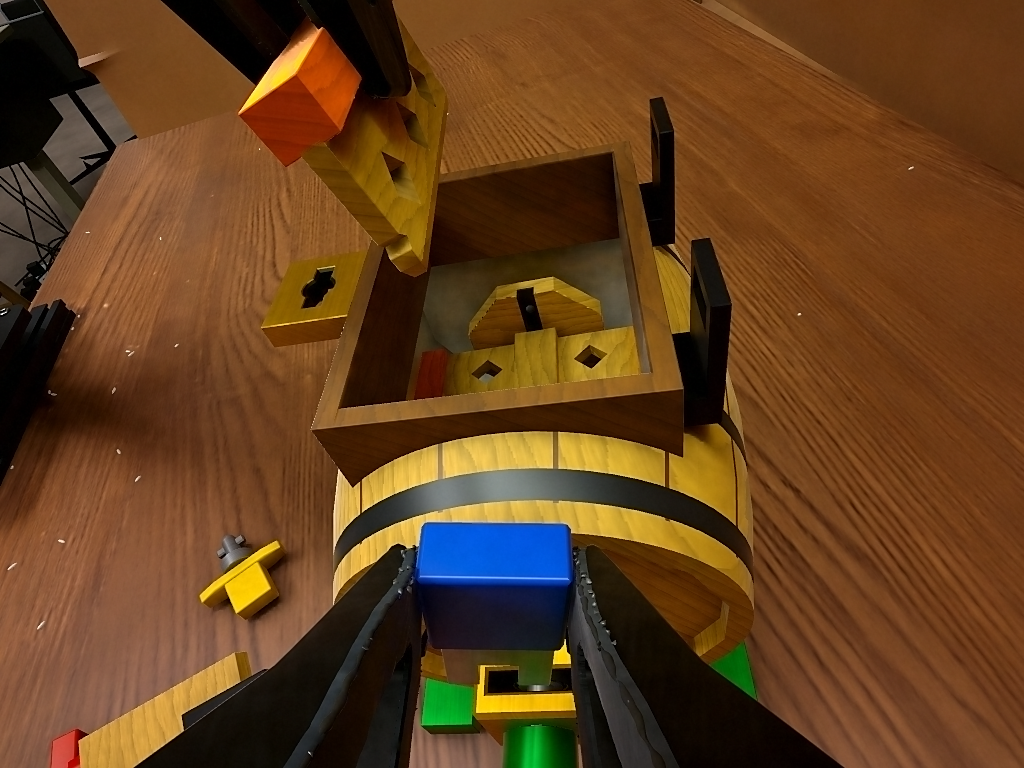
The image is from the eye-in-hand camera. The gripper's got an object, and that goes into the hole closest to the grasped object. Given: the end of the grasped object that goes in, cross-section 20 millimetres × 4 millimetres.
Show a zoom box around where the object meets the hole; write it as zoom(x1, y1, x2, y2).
zoom(300, 358, 710, 768)
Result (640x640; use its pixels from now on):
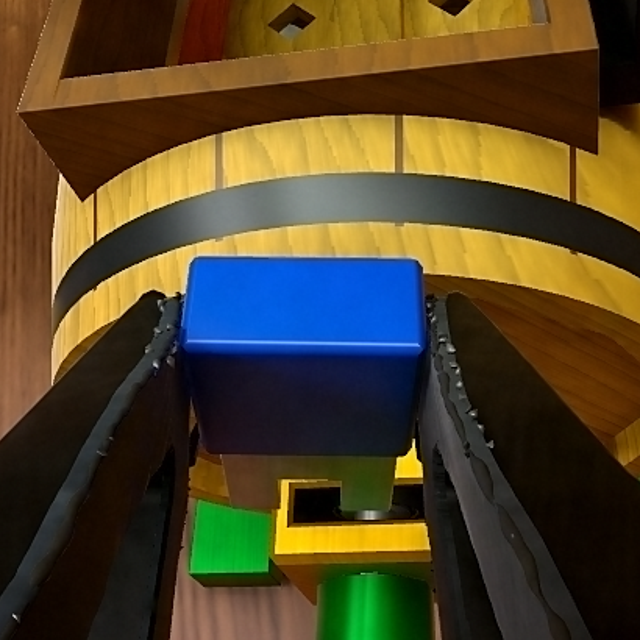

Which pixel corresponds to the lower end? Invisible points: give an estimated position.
[311, 501]

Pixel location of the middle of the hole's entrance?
[360, 501]

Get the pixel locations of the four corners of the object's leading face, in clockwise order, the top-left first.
[238, 488], [384, 490], [385, 515], [236, 513]

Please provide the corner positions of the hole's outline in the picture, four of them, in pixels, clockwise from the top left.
[292, 485], [430, 480], [431, 519], [290, 523]

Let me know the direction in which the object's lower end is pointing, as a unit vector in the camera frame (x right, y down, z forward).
[0.00, 0.71, 0.71]

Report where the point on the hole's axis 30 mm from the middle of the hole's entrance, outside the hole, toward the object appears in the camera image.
[318, 428]

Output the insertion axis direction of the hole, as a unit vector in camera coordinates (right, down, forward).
[0.20, 0.66, 0.72]

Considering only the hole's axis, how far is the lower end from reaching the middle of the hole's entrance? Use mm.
23.5 mm

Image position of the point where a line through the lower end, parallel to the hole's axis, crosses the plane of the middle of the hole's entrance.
[345, 552]

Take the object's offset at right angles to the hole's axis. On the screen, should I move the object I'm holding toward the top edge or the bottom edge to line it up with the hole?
top

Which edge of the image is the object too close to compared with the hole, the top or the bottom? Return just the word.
bottom

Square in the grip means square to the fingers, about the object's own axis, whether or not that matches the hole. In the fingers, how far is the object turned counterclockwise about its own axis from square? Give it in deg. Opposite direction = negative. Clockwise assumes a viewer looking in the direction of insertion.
-1

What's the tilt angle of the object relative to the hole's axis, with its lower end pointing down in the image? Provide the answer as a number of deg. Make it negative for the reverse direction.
2

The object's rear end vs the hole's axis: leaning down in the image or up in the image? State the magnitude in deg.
Up, 2 degrees

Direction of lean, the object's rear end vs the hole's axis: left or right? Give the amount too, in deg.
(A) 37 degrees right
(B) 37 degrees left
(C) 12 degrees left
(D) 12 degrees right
D

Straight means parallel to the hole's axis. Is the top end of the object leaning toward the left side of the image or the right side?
Right side
